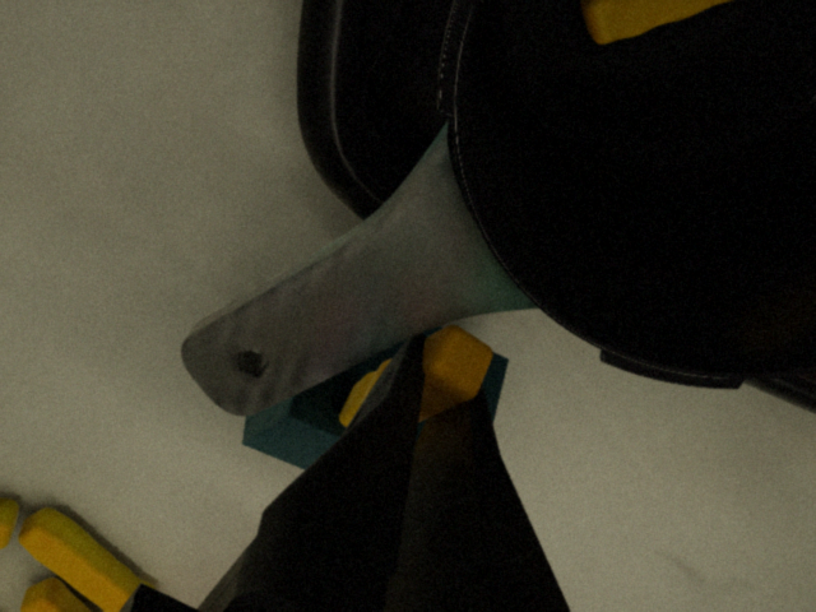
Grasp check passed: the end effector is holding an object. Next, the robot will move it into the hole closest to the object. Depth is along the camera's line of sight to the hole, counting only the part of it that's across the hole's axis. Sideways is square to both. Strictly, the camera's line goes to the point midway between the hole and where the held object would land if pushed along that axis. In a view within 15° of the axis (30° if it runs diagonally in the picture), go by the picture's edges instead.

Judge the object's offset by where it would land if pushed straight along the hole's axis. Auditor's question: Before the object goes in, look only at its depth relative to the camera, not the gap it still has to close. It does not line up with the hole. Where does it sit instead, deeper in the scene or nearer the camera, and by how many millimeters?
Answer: Nearer the camera, 3.7 mm

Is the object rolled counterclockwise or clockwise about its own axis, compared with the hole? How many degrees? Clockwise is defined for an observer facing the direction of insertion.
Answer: clockwise, 8°

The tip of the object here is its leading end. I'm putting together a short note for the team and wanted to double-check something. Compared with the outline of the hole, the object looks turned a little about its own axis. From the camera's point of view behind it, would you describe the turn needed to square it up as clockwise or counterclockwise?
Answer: Counterclockwise

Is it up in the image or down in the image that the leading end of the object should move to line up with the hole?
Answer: up

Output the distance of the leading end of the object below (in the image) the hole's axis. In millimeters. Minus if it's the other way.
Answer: 4.4

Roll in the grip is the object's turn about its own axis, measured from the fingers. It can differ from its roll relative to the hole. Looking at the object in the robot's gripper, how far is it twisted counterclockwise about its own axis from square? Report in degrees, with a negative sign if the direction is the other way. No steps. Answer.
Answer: -2

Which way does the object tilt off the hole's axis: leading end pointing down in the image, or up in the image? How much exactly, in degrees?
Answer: 0°

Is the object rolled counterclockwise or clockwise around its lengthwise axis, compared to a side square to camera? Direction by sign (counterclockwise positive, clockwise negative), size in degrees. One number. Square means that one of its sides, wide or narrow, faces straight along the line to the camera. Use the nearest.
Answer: 33

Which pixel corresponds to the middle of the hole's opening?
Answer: (361, 393)

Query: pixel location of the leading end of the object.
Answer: (361, 413)

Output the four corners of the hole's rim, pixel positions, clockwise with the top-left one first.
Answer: (345, 357), (393, 379), (378, 428), (328, 407)

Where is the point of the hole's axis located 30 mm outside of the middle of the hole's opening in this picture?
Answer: (414, 361)

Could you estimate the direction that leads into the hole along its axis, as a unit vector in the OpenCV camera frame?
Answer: [-0.43, 0.31, 0.85]

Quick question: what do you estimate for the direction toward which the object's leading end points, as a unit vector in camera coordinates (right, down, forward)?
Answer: [-0.43, 0.30, 0.85]

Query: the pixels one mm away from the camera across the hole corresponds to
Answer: 3.6

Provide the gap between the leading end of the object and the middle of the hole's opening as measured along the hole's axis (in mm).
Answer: 2.0 mm

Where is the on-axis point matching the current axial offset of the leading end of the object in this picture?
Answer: (364, 391)

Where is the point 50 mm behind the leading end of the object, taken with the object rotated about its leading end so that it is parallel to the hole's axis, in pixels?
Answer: (459, 360)

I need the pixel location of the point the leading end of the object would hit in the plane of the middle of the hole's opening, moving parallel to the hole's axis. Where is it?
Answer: (358, 415)
